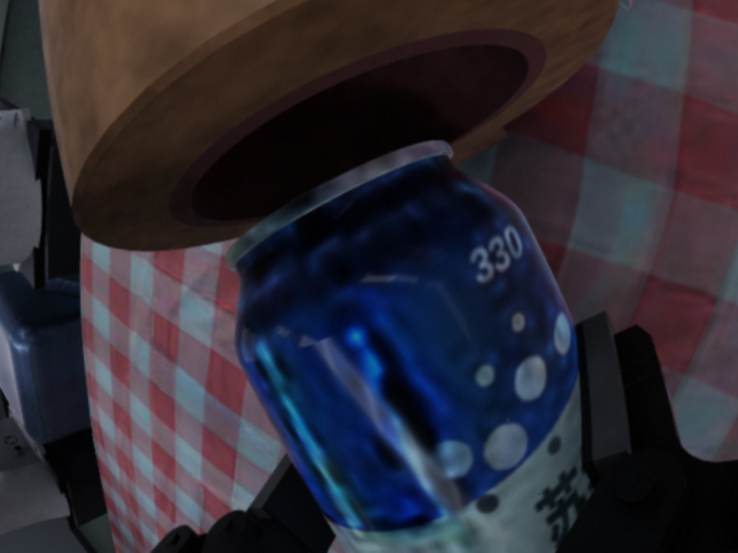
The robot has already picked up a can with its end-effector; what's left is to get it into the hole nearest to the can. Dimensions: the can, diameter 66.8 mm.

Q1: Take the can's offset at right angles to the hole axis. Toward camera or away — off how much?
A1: 12.1 mm away from the camera.

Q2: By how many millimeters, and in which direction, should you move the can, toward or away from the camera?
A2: 12.1 mm toward the camera

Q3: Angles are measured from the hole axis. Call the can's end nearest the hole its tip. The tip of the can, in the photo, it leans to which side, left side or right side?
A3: left

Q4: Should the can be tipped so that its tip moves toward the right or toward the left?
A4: Its tip should move toward the right.

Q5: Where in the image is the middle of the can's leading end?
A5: (338, 205)

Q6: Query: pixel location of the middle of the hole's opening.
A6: (366, 149)

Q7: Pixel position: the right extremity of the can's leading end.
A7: (446, 147)

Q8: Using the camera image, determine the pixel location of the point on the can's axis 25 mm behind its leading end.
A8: (391, 308)

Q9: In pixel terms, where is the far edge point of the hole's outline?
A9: (372, 181)

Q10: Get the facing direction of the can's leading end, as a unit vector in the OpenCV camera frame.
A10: [-0.45, -0.88, 0.15]

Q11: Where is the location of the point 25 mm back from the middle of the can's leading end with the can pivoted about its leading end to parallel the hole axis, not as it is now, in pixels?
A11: (381, 312)

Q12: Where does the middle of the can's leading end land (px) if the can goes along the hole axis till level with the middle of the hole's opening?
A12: (327, 180)

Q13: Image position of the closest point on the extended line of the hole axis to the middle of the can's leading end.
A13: (379, 177)

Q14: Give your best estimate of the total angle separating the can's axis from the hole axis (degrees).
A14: 5
